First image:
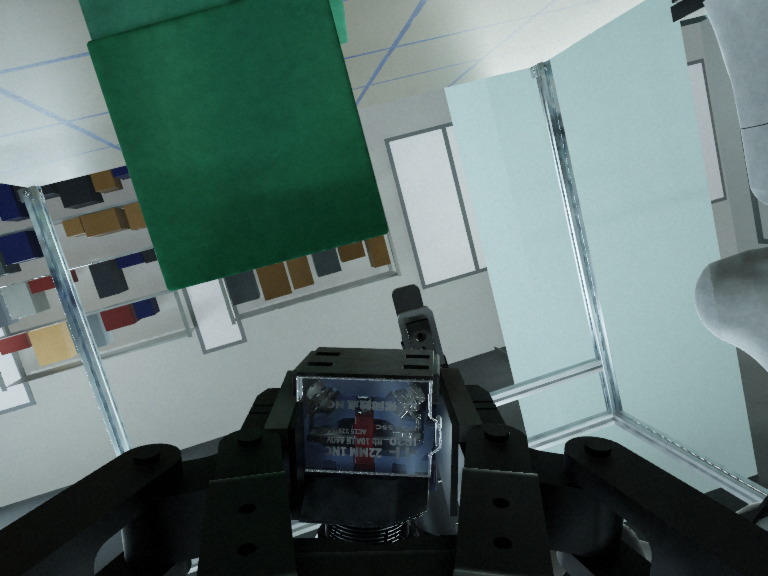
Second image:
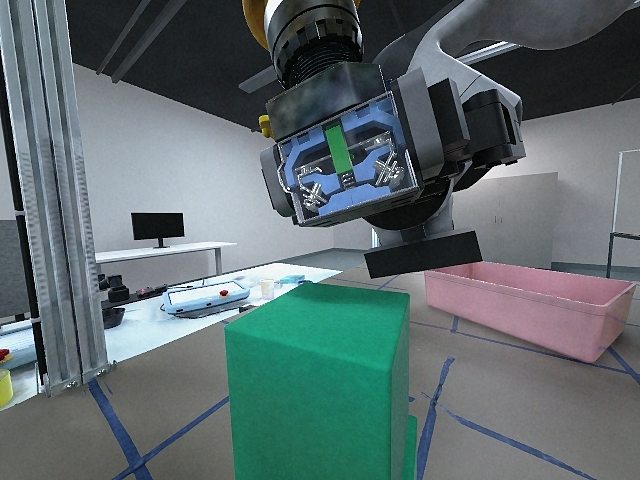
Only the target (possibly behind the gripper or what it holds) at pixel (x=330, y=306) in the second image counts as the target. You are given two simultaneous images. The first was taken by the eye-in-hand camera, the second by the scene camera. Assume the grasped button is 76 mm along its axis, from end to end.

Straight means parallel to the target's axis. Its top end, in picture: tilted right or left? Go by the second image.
left
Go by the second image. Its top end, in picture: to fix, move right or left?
right
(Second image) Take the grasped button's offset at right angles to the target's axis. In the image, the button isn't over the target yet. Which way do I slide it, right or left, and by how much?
Left, 10.7 mm
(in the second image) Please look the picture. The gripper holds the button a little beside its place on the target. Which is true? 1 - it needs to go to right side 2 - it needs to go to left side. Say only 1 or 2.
2
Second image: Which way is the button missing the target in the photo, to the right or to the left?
It's missing it to the right.
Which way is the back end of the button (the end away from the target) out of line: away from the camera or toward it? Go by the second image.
Away from the camera
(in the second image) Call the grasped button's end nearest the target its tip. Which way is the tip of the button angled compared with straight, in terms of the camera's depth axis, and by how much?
Toward the camera, 6°
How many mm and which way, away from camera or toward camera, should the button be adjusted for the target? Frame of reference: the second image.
3.0 mm away from the camera.
